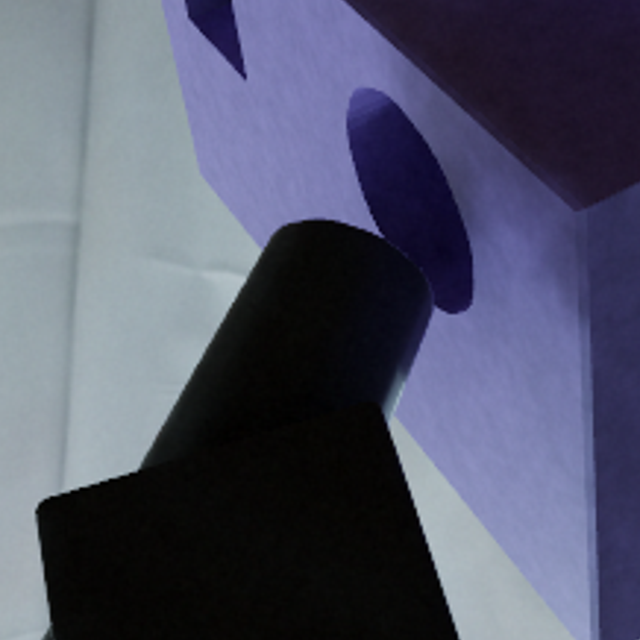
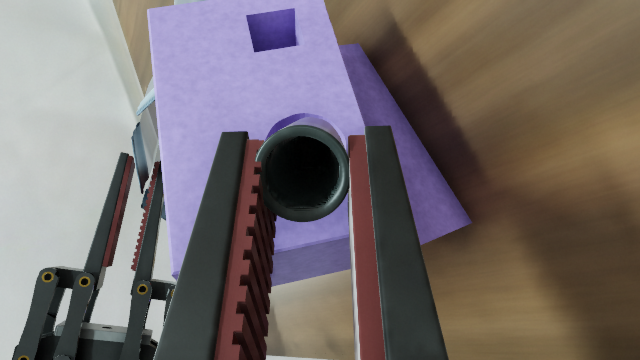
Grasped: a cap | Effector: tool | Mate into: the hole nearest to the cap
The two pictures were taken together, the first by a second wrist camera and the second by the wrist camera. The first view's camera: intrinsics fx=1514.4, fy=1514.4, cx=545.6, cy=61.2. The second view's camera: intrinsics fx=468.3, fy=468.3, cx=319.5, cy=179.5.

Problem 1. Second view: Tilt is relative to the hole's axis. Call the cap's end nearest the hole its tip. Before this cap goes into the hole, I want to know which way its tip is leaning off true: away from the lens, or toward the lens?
Away from the lens
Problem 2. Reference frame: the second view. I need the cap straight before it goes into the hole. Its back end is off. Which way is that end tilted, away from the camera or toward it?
Toward the camera.
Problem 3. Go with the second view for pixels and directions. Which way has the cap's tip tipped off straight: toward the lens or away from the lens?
Away from the lens, by 38°.
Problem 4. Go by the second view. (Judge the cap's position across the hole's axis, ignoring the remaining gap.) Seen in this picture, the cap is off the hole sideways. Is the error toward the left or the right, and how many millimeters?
Toward the right, 2 mm
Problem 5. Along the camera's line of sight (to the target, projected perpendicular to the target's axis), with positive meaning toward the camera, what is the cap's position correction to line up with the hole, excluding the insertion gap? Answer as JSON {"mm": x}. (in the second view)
{"mm": -5}
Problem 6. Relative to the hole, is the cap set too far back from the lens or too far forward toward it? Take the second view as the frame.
Too far forward toward the lens, 5 mm.
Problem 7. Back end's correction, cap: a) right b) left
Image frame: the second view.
a
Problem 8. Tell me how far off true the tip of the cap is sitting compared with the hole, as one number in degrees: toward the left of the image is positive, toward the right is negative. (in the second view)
-3°
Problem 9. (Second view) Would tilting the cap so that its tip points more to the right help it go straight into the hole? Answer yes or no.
no
